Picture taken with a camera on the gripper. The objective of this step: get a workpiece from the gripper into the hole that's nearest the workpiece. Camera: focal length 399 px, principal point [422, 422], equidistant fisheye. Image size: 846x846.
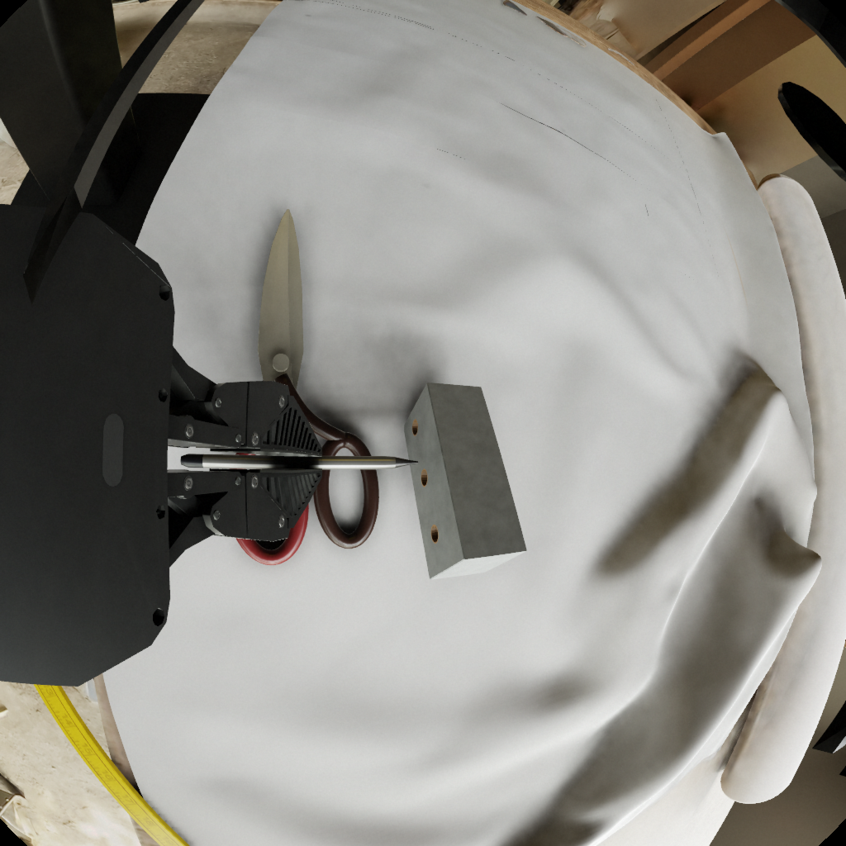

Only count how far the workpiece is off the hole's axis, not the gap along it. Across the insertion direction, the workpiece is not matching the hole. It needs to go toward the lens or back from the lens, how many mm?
Toward the lens, 4.3 mm.
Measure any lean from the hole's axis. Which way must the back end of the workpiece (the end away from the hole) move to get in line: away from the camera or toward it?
Toward it
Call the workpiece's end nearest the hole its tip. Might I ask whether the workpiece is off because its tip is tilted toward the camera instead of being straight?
Yes
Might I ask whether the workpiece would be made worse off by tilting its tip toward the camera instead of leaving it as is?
Yes
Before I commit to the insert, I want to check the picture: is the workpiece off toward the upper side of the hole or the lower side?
It's off toward the upper side in the picture.
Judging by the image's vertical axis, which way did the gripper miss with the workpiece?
Up
